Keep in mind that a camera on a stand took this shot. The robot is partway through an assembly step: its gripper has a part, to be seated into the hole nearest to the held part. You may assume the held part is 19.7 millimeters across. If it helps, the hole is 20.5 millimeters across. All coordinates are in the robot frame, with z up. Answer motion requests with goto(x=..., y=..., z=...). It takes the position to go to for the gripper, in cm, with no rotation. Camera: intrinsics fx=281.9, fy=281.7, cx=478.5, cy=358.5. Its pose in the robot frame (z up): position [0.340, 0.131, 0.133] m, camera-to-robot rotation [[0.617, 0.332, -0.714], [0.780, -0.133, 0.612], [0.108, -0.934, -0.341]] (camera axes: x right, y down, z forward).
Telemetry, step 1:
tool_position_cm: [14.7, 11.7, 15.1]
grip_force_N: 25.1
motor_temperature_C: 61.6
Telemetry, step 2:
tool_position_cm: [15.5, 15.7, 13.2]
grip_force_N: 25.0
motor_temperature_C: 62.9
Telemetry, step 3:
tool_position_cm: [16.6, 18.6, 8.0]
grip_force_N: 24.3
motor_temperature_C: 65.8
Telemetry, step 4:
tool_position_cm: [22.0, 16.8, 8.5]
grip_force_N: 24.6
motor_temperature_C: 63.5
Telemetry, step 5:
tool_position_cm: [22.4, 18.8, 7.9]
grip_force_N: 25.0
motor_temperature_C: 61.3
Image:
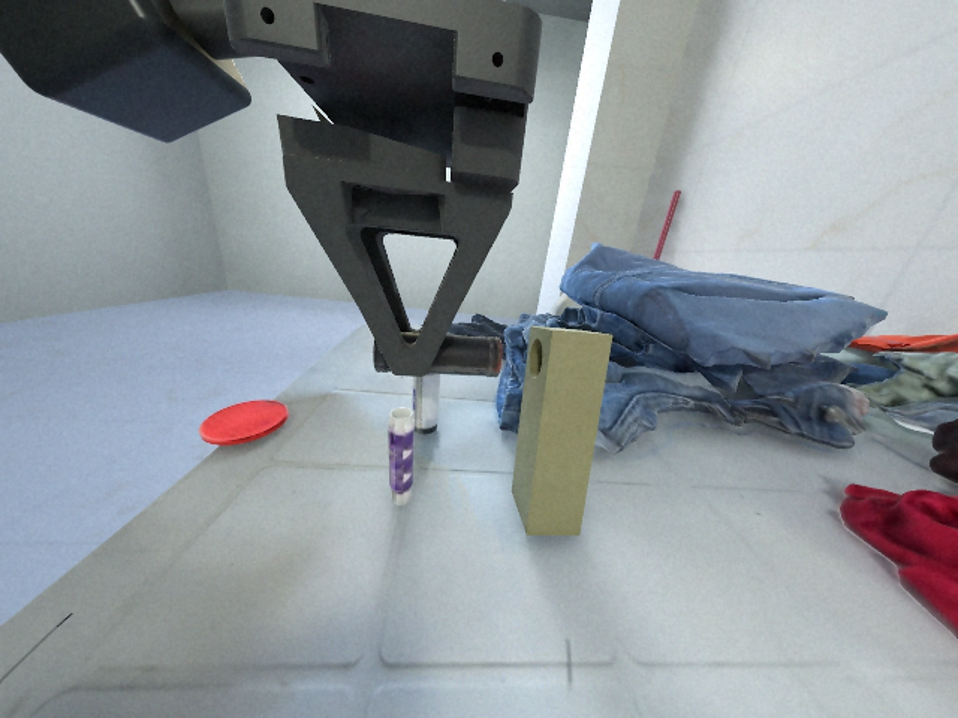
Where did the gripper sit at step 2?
[15.5, 15.7, 13.2]
